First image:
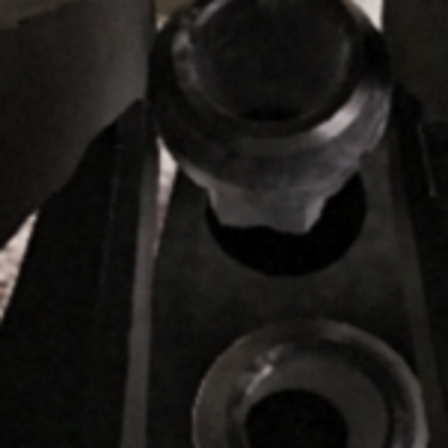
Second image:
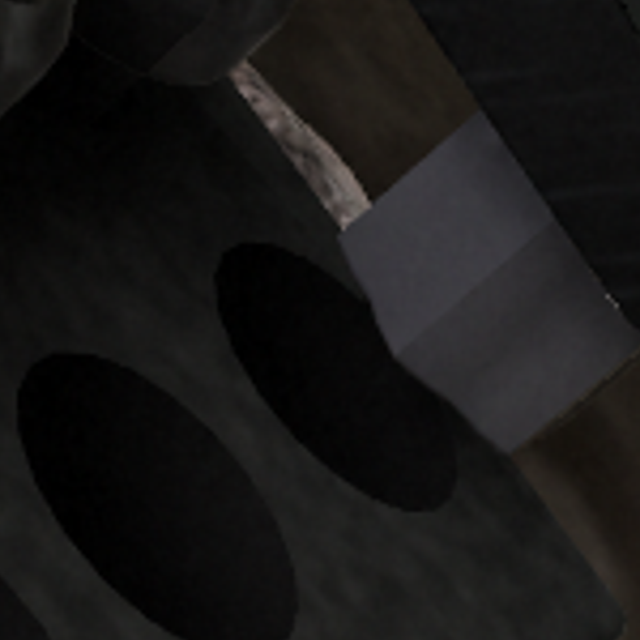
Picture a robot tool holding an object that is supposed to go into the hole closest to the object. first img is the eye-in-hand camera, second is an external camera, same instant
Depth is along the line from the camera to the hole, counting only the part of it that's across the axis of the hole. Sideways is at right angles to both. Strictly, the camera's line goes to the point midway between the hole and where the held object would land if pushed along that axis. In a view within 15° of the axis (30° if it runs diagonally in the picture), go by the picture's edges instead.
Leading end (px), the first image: (271, 166)
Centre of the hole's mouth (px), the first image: (284, 200)
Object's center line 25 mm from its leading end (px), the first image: (268, 68)
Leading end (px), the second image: (443, 338)
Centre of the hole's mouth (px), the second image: (337, 376)
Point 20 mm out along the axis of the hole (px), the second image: (597, 157)
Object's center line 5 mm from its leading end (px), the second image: (509, 282)
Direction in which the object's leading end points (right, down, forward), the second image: [-0.71, 0.58, 0.39]
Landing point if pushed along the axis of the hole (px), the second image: (373, 397)
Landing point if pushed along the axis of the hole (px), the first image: (267, 182)

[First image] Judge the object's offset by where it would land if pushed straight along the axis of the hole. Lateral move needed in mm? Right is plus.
2.3 mm

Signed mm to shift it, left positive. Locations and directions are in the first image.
-2.3 mm

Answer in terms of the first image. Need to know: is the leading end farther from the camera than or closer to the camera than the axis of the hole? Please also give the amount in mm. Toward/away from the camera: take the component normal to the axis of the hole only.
Farther, 1.7 mm

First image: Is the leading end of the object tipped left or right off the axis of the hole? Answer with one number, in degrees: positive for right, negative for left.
4

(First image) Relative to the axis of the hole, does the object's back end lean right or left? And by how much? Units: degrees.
Left, 4°

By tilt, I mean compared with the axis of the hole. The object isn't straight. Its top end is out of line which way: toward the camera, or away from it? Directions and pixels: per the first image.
toward

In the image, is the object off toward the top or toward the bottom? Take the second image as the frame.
Bottom
